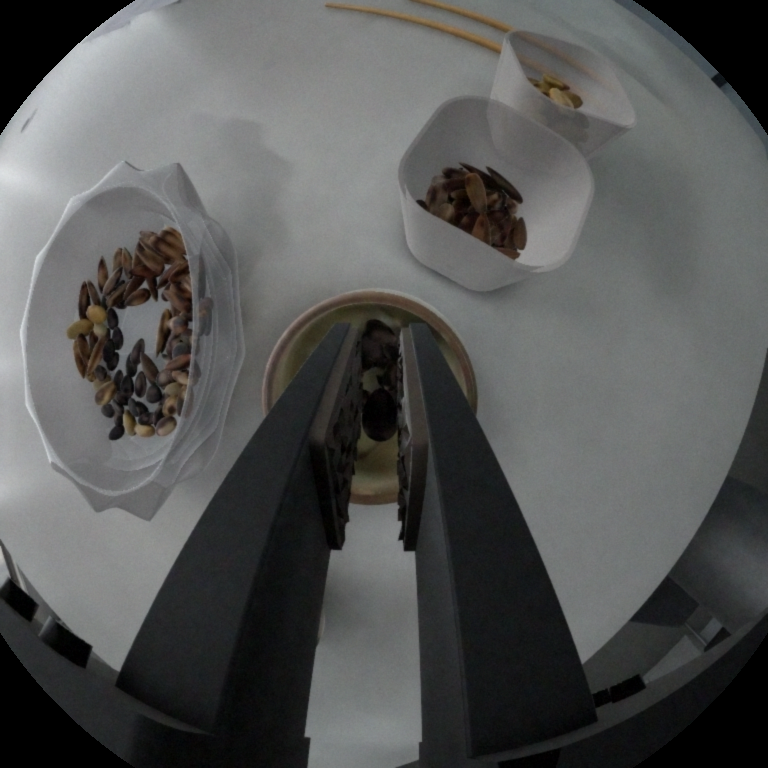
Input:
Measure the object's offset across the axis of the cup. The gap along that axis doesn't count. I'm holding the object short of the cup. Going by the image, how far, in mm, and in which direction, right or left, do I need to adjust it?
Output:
4.2 mm, left
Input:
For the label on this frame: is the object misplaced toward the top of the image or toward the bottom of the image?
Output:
Bottom
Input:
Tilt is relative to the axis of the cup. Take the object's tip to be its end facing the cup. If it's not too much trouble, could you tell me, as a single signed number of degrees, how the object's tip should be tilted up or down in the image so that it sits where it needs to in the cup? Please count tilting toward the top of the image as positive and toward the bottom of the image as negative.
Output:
+10°
